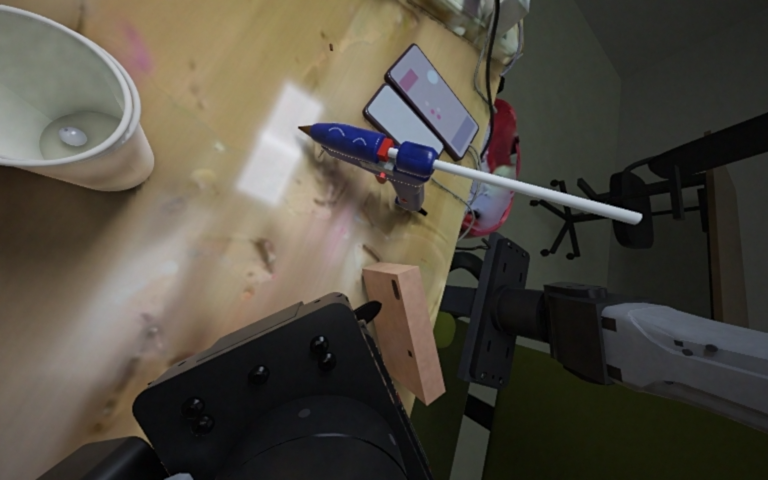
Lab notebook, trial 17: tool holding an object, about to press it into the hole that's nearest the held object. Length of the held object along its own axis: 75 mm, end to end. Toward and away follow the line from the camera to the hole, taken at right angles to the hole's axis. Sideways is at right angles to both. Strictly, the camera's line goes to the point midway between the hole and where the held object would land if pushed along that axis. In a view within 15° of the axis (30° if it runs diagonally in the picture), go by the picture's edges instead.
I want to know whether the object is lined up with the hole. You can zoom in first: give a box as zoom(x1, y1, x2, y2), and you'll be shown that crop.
zoom(330, 250, 430, 350)
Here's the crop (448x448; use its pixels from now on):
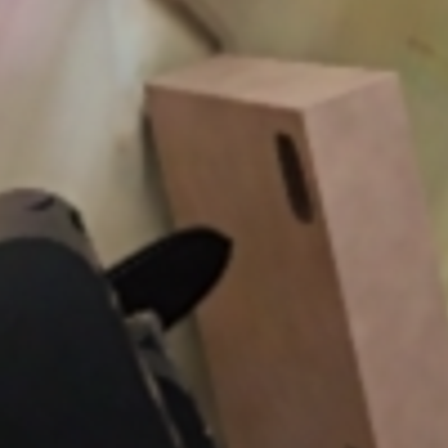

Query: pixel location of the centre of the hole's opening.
(293, 178)

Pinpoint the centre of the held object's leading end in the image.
(225, 239)

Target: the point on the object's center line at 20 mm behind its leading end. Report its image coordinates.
(138, 297)

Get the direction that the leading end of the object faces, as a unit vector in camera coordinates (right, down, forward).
[0.76, -0.37, 0.53]

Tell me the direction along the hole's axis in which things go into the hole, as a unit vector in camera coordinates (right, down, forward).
[0.83, -0.24, 0.50]

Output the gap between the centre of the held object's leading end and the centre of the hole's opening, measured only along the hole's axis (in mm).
15.4 mm

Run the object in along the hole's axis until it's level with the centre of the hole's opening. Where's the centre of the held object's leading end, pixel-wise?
(292, 210)

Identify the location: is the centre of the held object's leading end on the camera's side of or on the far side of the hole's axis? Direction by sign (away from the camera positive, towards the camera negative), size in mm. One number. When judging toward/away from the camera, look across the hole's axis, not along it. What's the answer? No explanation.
5.3

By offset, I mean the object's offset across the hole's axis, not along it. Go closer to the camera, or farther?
Closer.

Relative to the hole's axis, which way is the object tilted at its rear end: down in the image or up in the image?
down

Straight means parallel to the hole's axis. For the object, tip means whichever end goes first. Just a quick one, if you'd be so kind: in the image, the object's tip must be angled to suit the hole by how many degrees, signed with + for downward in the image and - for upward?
+9°

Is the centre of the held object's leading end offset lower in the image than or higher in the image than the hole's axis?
lower

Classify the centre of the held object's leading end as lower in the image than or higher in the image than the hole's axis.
lower
